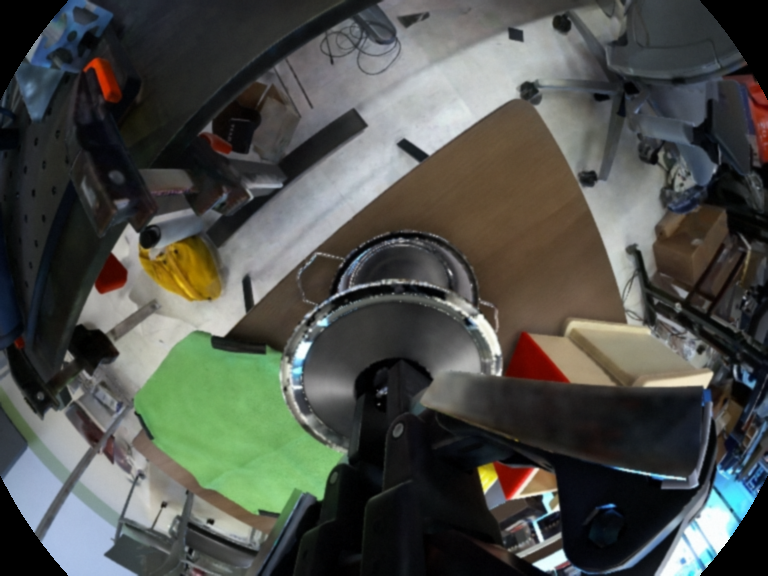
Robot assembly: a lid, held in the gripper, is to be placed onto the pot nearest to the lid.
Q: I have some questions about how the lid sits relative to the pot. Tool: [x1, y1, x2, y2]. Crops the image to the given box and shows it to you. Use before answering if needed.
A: [260, 170, 600, 510]
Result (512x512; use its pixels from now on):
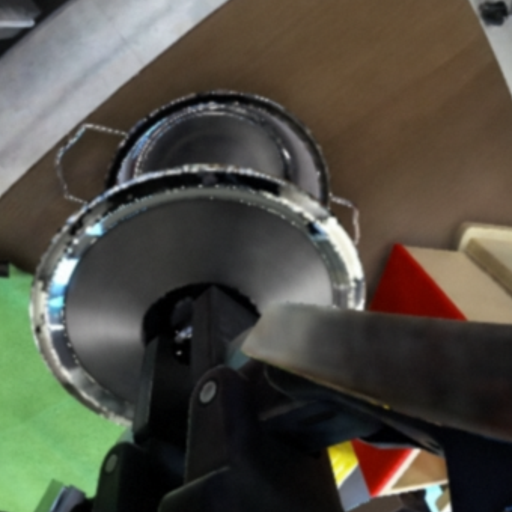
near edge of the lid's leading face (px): (169, 192)
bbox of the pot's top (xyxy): [101, 91, 332, 303]
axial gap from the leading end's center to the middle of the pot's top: 6.92 cm
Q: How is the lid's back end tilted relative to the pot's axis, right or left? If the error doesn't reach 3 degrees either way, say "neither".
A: neither
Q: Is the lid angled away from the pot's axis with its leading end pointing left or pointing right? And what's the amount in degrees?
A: 0 degrees
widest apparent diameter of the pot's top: 231 px
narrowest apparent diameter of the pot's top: 211 px
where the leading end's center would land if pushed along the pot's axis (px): (188, 222)
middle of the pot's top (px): (220, 208)
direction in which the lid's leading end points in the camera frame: [-0.05, -0.32, 0.94]
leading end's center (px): (201, 325)
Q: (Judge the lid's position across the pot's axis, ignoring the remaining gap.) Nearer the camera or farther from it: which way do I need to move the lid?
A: Nearer the camera.
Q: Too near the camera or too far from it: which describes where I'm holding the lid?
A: Too far from it.
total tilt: 1 degree
